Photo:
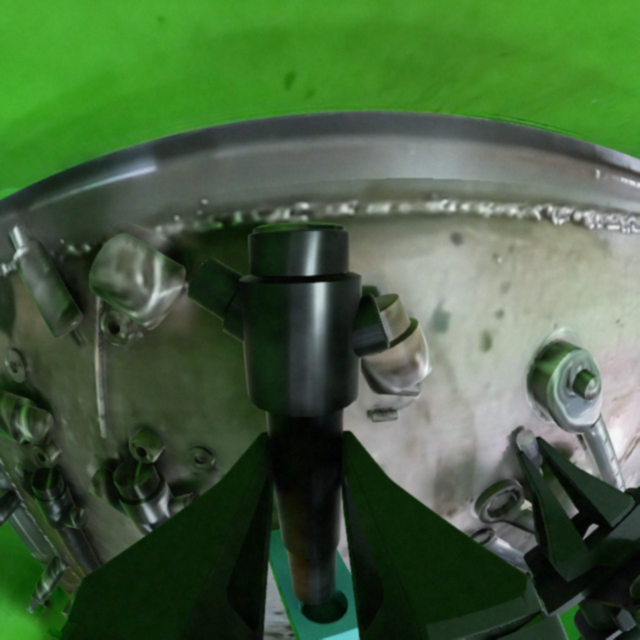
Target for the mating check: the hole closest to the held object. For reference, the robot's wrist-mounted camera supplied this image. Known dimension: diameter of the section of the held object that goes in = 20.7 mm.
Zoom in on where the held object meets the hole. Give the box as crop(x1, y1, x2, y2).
crop(240, 450, 420, 630)
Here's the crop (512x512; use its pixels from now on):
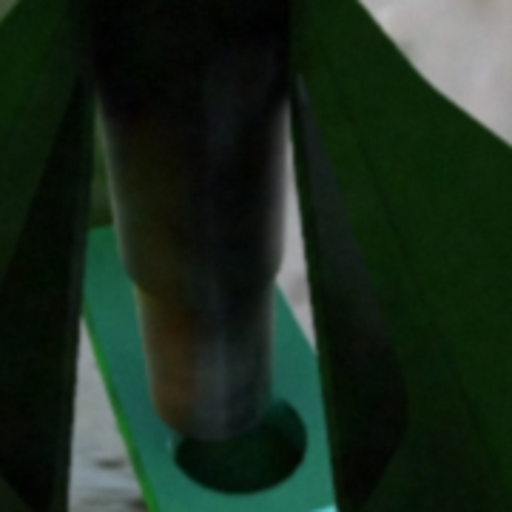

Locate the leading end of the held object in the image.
(211,394)

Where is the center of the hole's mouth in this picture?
(238,438)

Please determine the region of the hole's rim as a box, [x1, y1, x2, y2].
[169, 386, 307, 494]

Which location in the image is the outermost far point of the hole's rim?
(238,385)

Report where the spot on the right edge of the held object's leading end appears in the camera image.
(272,393)

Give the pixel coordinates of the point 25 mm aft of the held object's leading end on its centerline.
(207,323)

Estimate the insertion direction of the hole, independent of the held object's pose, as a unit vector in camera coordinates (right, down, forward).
[-0.01, 0.98, 0.22]

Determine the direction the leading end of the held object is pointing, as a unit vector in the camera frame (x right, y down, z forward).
[0.02, 0.97, 0.23]

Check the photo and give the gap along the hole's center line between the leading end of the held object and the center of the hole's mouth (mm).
8.8

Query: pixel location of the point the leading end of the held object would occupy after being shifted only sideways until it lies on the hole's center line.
(239,417)

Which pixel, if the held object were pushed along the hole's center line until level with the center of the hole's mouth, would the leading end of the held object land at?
(212,415)

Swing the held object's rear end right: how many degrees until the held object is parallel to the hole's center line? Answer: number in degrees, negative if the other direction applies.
+1

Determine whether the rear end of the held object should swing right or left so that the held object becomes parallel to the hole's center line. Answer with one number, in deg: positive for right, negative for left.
+1

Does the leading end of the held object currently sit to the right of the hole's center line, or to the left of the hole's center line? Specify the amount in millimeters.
4.7 mm left

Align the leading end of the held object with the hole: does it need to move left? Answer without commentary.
no

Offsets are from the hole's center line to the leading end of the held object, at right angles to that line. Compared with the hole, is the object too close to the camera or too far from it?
Too far

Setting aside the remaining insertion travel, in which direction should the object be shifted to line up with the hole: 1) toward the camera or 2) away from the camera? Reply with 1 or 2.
1
